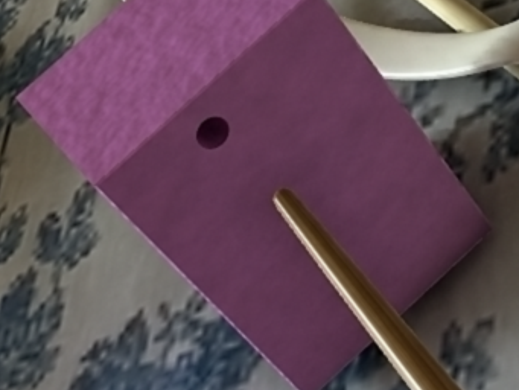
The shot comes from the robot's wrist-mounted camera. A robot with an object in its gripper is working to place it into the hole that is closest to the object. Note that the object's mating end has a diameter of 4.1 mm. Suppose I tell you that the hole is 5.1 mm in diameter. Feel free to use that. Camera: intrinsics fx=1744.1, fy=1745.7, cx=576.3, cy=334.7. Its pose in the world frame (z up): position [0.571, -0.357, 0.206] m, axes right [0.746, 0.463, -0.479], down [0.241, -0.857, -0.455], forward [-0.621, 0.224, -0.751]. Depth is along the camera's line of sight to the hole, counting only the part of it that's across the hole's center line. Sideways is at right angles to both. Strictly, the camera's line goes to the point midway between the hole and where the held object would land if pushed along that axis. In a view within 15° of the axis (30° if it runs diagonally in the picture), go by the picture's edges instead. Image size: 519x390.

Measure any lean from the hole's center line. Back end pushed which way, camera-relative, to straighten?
Toward the camera.
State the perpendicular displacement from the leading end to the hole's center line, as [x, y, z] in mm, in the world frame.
[-0.2, -0.6, -2.9]
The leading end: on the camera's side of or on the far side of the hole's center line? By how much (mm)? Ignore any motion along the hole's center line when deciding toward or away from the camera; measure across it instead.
camera's side, 3.0 mm
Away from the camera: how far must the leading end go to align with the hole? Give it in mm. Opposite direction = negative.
3.0
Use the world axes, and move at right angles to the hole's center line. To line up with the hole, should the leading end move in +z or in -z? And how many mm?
-z, 2.9 mm
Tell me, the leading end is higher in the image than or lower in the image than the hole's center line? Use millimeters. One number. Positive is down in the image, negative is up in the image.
-0.4
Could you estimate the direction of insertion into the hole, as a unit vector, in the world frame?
[-0.95, 0.31, 0.00]
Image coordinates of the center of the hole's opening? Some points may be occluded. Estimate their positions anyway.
(212, 132)
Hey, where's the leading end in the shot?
(281, 194)
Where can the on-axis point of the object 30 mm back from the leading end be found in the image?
(389, 330)
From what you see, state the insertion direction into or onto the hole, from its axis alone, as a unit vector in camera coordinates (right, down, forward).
[-0.57, -0.49, 0.66]
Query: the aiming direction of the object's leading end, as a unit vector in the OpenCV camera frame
[-0.54, -0.61, 0.58]
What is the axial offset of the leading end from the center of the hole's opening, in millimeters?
24.8 mm
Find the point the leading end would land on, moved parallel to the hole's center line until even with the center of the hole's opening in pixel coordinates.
(202, 118)
